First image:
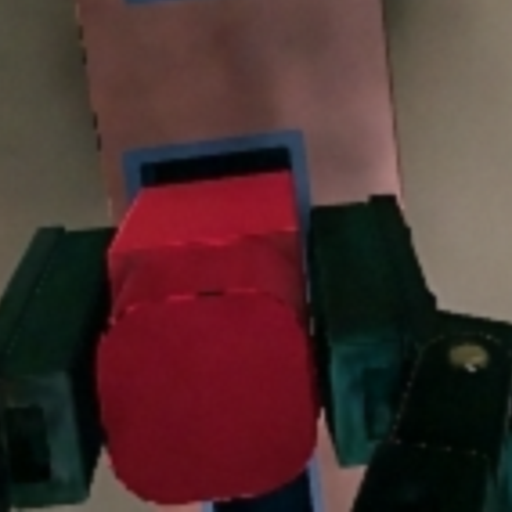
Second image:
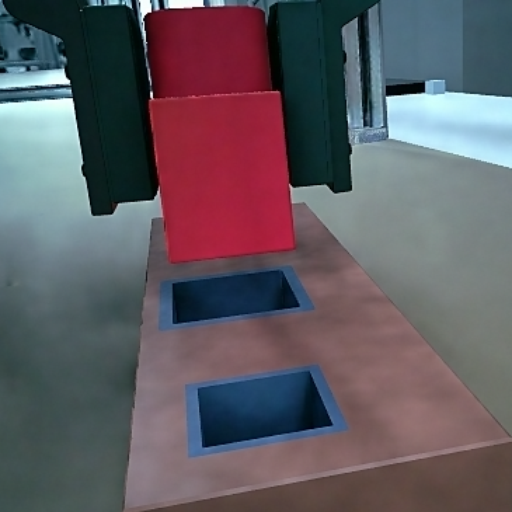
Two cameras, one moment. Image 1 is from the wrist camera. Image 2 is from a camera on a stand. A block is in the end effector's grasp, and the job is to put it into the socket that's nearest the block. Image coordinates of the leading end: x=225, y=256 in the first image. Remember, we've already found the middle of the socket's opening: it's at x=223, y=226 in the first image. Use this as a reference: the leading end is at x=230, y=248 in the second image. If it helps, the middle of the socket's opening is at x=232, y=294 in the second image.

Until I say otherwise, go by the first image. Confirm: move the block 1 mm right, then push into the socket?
Not yet. That move goes the wrong way. Tilt the block's rear end 8 degrees to the far side, pivoting on its leading end. Shift the block 1 mm left. Then guide it straight in.
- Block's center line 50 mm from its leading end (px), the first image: x=210, y=370
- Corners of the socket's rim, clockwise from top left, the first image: x=138, y=164, x=288, y=145, x=306, y=286, x=160, y=305
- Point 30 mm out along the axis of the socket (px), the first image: x=218, y=297
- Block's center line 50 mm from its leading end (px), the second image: x=208, y=53
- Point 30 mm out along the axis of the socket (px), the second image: x=220, y=186
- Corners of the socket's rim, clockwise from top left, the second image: x=172, y=283, x=281, y=269, x=300, y=306, x=172, y=324
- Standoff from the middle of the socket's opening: 13 mm
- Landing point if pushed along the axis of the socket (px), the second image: x=235, y=294
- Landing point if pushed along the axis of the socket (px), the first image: x=227, y=228

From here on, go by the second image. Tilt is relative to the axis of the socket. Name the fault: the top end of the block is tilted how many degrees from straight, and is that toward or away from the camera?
8 degrees away from the camera

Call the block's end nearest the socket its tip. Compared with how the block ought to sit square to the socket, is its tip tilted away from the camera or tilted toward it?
Toward it

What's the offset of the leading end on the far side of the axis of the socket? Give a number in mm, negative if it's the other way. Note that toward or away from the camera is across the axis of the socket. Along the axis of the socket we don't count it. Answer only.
0

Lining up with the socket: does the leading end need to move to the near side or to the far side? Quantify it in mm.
0 mm
